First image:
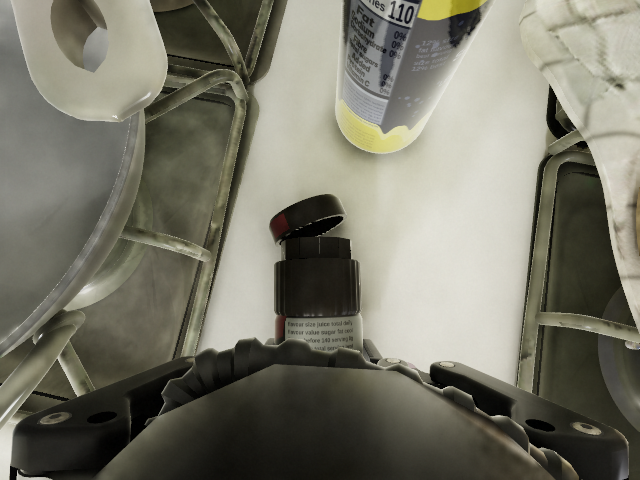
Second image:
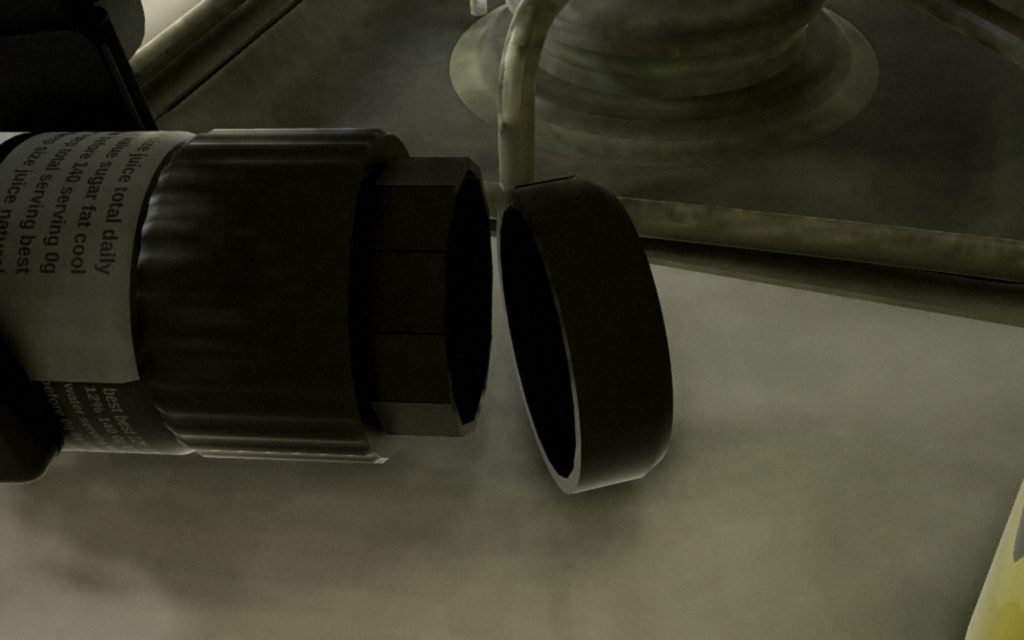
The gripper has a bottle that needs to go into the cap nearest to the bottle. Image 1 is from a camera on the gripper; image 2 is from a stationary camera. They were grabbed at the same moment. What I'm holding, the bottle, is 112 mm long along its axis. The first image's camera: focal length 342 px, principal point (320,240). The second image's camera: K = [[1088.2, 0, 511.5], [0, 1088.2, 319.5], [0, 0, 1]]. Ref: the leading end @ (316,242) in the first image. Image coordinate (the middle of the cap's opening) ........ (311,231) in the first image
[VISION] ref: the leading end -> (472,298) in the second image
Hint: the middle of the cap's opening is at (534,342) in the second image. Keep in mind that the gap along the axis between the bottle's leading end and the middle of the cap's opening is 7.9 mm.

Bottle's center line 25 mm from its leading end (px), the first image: (317,292)
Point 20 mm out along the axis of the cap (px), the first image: (326,265)
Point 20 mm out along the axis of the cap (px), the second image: (388,373)
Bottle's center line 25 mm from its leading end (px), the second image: (284,295)
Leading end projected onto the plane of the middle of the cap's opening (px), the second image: (531,286)
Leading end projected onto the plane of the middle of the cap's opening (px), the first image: (310,227)

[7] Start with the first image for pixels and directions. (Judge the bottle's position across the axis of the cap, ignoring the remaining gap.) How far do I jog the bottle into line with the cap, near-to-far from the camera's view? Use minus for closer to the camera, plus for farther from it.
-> +9.4 mm

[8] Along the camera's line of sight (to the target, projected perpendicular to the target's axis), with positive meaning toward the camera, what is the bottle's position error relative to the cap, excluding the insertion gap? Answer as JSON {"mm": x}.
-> {"mm": 9.4}

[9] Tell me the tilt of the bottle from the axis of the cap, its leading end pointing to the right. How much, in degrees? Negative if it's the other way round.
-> 21.5

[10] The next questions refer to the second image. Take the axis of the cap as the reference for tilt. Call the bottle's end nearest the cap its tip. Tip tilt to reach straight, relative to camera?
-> 17.6° away from the camera.
